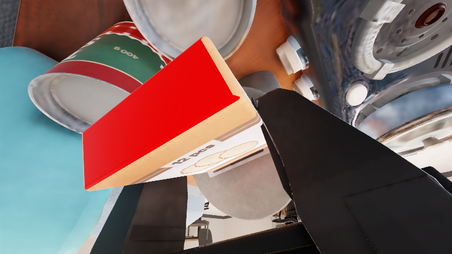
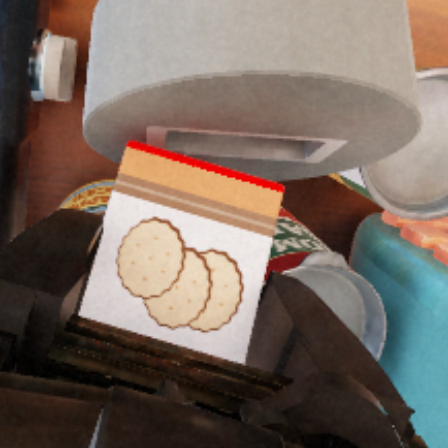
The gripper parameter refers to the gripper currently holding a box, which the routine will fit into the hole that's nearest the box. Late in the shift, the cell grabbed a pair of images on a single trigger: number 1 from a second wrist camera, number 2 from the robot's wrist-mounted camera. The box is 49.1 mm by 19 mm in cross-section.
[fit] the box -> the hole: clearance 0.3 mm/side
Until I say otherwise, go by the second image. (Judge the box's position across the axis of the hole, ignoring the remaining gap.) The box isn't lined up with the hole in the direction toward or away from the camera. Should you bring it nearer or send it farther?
Farther
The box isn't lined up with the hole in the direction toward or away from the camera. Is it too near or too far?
Too near
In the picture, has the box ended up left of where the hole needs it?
Yes
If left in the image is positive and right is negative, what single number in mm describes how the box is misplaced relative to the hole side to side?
+11.6 mm
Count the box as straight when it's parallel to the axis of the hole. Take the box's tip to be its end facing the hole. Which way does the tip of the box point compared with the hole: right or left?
Right
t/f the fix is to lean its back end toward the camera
true
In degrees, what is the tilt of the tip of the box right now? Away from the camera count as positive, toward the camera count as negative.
-2°
